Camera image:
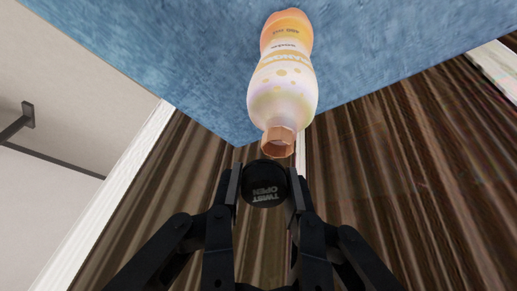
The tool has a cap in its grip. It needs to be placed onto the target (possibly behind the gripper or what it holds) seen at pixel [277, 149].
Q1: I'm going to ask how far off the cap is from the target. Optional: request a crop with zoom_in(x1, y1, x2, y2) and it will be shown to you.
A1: zoom_in(200, 110, 310, 220)
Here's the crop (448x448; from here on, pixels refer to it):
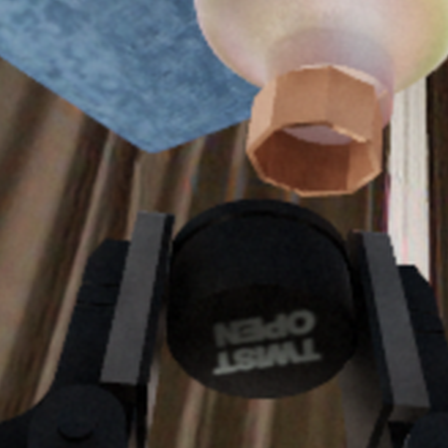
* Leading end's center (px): (258, 267)
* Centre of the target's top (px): (312, 161)
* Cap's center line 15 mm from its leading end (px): (258, 335)
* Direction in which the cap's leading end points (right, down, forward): [0.02, -0.60, 0.80]
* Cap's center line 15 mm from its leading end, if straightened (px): (247, 348)
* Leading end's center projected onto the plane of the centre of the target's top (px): (274, 152)
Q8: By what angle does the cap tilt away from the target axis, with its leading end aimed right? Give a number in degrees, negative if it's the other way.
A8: -7
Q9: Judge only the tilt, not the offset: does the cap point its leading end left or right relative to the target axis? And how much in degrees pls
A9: Left, 7 degrees
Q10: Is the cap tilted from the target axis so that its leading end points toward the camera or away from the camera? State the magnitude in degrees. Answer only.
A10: Away, 19 degrees
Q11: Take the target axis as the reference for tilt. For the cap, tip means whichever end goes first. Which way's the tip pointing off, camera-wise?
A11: Away from the camera.
